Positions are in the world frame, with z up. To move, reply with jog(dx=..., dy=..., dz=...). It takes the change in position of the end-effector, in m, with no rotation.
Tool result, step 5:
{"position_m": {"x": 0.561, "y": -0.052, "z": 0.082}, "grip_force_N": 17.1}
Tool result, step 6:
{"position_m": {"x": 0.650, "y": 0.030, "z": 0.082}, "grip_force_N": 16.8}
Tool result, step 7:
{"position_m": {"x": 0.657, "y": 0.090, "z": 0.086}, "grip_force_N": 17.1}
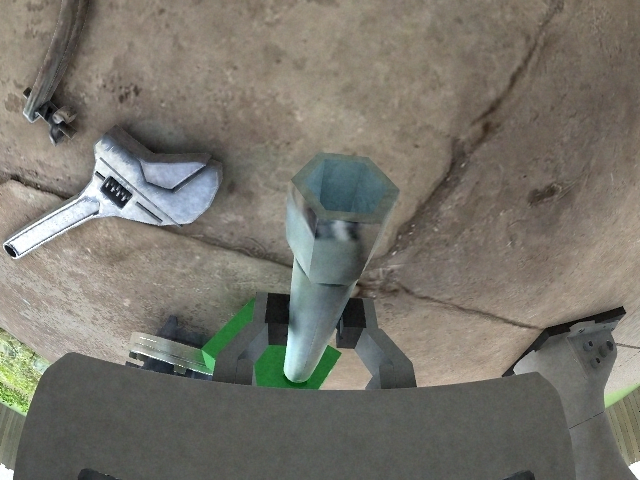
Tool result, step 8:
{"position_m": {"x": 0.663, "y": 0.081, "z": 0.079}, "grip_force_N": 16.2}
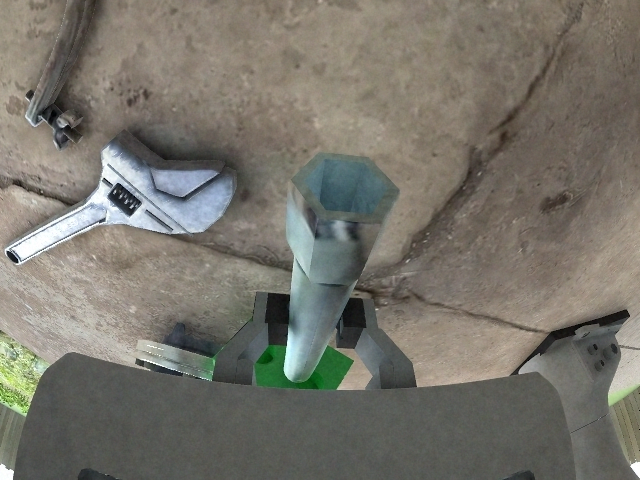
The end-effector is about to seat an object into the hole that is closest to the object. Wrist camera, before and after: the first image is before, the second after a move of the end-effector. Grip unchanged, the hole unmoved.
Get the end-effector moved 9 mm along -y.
jog(dx=0.000, dy=-0.009, dz=0.000)
